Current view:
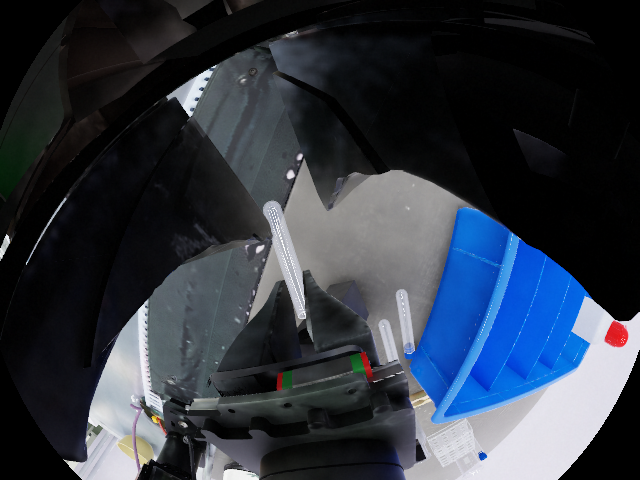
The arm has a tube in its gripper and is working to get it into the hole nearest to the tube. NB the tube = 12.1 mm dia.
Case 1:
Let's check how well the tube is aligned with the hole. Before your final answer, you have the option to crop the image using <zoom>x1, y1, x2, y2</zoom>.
<zoom>240, 230, 360, 350</zoom>
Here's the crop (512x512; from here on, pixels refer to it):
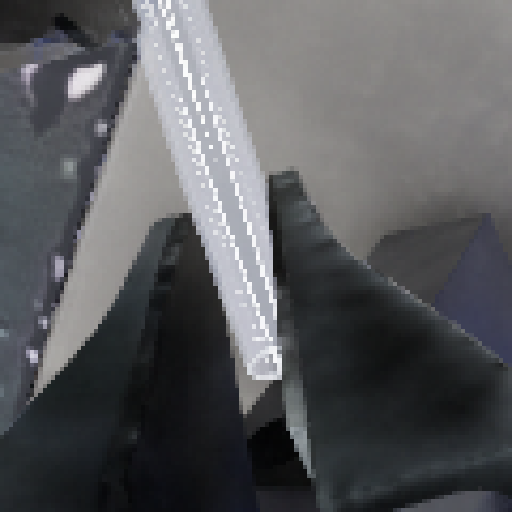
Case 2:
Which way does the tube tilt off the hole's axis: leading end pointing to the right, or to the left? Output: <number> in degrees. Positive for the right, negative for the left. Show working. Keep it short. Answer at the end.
Leading end at [285, 360]
50 mm back along its center line: [180, 50]
If it were straight, that would be at [136, 69]
The difference has a component of 48.9 px to the right
At about 6.96 px/mm, that's 48.9 / 6.96 = 7.0 mm
Its back end leans asin(7.0 / 50) = 8° that way, so its leading end points to the left
Answer: -8
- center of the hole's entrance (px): [280, 439]
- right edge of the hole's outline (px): [320, 418]
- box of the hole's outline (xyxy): [240, 412, 321, 468]
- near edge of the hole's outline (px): [291, 459]
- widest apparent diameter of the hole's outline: 89 px
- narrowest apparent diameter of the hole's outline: 43 px
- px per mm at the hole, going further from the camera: 3.1
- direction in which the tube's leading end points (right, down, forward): [0.29, 0.95, 0.09]
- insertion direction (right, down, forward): [0.41, 0.90, 0.18]
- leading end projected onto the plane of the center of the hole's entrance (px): [314, 414]
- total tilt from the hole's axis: 9°
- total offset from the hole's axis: 6.9 mm
